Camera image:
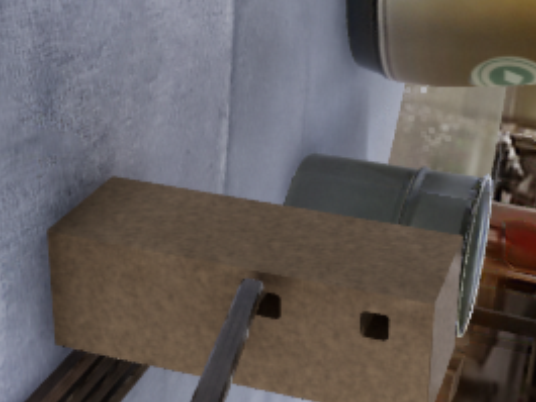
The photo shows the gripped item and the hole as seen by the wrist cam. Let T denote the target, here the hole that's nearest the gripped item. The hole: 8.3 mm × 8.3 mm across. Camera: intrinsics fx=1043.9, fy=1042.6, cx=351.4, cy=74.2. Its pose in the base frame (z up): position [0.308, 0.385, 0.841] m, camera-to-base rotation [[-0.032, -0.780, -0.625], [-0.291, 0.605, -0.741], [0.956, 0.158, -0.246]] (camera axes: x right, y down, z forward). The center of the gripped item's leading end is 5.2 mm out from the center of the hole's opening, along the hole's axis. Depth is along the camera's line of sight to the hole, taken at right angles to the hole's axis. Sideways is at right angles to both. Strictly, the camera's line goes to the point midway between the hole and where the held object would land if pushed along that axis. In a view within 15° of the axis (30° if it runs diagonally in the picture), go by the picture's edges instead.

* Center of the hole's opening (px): [266, 304]
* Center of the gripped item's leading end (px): [252, 287]
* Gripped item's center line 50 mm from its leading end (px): [226, 354]
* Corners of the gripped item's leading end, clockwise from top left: [244, 275], [264, 280], [260, 299], [239, 295]
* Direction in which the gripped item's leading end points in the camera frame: [0.02, -0.10, 0.99]
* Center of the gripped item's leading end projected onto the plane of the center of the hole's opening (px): [258, 278]
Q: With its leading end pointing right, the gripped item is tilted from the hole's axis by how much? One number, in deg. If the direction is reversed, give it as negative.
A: -5
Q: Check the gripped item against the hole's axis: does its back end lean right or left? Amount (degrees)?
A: Right, 5 degrees
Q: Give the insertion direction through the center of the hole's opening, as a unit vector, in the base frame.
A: [-0.33, -0.95, 0.00]
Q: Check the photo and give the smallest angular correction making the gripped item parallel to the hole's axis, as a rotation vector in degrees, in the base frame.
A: [-13, 5, 15]
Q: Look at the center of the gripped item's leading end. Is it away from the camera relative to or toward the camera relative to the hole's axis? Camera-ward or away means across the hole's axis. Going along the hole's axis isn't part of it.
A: Toward
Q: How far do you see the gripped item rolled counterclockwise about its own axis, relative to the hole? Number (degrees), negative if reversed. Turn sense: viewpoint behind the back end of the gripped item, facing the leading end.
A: -8
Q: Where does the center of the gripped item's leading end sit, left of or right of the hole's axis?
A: Left
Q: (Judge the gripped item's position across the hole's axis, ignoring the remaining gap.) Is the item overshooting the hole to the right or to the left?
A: left
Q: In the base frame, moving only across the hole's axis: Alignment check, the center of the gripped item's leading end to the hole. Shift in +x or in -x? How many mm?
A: -x, 7.5 mm
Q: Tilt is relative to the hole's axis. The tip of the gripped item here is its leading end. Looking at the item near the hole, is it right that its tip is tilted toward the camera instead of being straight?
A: No
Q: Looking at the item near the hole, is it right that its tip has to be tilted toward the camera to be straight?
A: Yes
